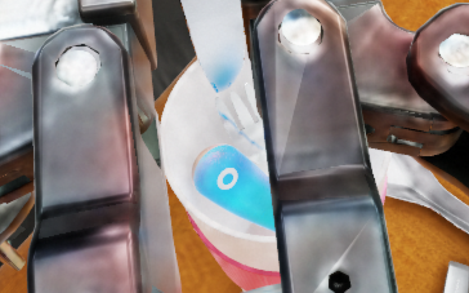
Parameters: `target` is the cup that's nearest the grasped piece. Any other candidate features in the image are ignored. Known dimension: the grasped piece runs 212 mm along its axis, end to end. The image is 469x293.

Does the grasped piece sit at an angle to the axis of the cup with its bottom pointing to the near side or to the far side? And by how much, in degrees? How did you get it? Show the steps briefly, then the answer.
If it were straight, the grasped piece would be seen about 30° from end-on
It's seen about 13° from end-on
Its top leans 30 - 13 = 17° to the near side, so its bottom points to the far side
Final answer: far side, 17°
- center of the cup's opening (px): [275, 127]
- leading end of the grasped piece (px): [221, 90]
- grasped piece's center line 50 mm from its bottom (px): [211, 50]
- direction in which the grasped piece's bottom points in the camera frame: [0.00, 0.29, 0.96]
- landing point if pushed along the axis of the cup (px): [235, 135]
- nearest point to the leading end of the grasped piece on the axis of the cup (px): [266, 81]
